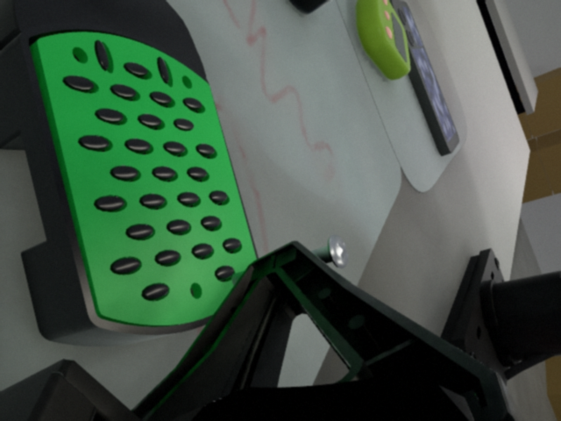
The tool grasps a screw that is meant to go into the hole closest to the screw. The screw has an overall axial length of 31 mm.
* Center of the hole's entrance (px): (196, 290)
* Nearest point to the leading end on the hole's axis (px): (232, 280)
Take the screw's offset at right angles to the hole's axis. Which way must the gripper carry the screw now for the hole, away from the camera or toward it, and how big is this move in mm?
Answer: Toward the camera, 1.6 mm.
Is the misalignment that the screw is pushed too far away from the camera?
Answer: Yes
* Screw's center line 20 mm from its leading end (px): (302, 261)
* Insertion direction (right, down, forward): [-0.81, 0.29, 0.51]
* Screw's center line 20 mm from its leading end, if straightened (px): (301, 262)
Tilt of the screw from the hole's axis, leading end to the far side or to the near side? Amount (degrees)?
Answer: 2 degrees to the near side
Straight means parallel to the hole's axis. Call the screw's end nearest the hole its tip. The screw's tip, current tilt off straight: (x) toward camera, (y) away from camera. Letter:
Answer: x
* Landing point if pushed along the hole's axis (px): (200, 290)
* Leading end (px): (236, 280)
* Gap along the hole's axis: 12.6 mm
